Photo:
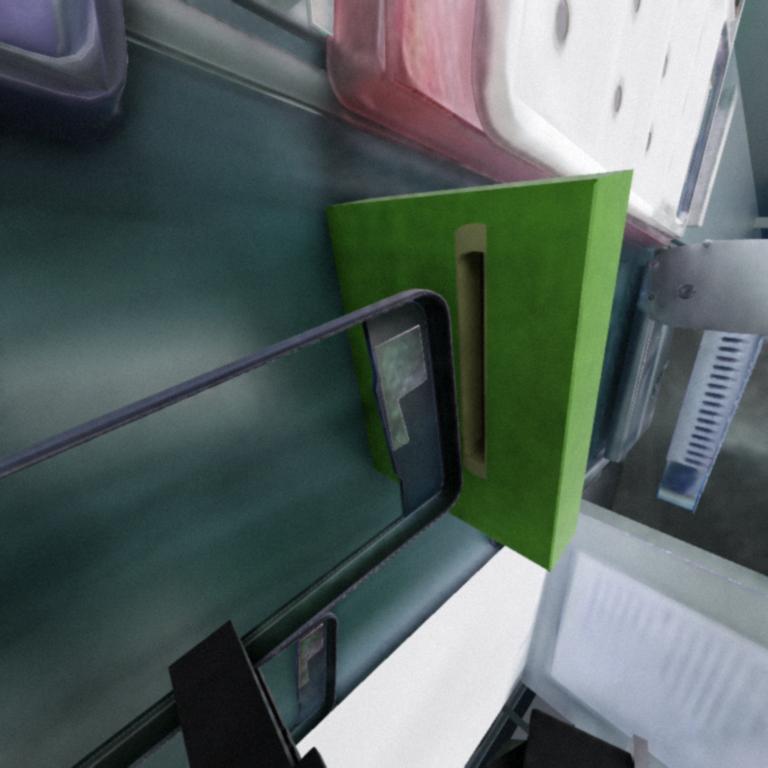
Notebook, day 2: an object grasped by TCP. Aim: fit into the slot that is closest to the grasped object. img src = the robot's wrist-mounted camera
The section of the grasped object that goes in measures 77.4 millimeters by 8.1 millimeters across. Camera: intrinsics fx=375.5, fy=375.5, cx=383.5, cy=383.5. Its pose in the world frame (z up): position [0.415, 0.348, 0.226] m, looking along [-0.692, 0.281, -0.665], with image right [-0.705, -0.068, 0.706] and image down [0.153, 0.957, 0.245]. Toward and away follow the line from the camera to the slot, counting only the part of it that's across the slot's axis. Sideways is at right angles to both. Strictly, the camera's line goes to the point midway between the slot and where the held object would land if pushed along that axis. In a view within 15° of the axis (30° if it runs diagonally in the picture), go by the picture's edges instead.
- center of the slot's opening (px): [472, 370]
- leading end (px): [449, 403]
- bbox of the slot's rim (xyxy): [457, 250, 484, 464]
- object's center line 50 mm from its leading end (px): [304, 496]
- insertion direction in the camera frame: [0.70, -0.42, 0.58]
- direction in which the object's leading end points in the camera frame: [0.78, -0.43, 0.45]
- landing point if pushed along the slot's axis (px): [484, 377]

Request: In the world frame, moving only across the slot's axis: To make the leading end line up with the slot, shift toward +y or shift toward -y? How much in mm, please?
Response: -y, 1 mm

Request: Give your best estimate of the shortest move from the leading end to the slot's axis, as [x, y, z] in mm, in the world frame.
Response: [0.4, -1.4, -4.4]

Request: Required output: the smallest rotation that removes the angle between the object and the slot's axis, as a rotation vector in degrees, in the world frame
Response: [2, -8, -3]

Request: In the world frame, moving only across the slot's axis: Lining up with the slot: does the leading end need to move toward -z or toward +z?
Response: -z

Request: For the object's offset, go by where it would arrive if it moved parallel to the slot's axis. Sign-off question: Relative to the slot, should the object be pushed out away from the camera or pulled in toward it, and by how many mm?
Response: Out away from the camera, 2 mm

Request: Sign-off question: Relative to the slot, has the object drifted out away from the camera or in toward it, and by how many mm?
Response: In toward the camera, 2 mm

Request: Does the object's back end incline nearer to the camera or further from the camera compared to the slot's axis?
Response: further

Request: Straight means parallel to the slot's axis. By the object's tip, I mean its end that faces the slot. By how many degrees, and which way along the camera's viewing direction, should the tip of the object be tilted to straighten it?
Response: 8.6° away from the camera

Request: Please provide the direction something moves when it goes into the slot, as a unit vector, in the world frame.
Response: [-0.96, -0.28, 0.00]

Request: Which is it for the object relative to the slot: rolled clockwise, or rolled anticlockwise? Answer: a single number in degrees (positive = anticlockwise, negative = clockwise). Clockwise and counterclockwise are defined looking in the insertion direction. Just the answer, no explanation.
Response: -1.1
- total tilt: 9.3°
